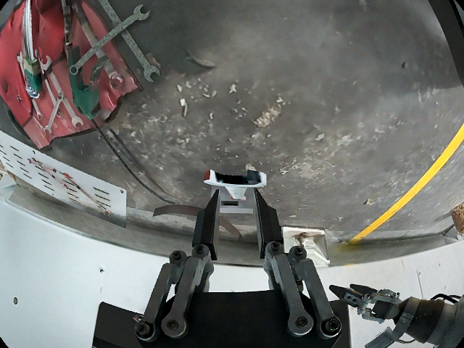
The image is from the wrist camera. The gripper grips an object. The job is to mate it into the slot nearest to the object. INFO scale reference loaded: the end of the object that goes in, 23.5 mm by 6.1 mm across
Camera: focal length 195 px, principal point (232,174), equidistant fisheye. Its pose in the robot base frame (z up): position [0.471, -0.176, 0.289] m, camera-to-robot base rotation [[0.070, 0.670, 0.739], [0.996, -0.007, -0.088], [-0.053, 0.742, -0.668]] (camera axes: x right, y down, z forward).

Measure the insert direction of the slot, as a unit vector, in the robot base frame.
[0.94, 0.00, -0.34]
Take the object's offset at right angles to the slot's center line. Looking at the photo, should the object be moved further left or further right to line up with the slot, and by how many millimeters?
Further left, 13.8 mm
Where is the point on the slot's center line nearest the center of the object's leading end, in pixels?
(228,201)
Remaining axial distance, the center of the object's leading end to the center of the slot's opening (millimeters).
Can't tell exactly when looking along the axis: about 0 to 26 mm. A look from the side would settle it.
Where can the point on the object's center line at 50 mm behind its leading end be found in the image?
(237,196)
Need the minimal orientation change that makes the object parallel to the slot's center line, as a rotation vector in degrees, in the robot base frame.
[1, -13, 3]
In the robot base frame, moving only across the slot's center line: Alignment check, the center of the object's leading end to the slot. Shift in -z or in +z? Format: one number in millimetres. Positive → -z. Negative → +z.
-4.6
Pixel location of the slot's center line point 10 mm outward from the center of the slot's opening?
(229,201)
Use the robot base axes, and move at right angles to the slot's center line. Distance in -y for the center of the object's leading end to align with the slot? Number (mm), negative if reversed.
13.7
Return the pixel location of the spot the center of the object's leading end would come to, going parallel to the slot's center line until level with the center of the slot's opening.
(238,200)
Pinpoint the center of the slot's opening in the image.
(229,203)
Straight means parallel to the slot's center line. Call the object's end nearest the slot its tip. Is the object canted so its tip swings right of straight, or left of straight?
Left
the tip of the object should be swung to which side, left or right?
right
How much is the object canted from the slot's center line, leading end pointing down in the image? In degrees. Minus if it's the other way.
-13
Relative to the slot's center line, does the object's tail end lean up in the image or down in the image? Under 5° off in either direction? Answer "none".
Down
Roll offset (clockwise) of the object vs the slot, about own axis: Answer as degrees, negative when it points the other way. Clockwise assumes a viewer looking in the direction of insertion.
1
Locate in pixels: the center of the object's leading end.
(237,198)
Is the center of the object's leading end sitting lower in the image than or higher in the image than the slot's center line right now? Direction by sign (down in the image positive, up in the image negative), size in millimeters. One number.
-4.5
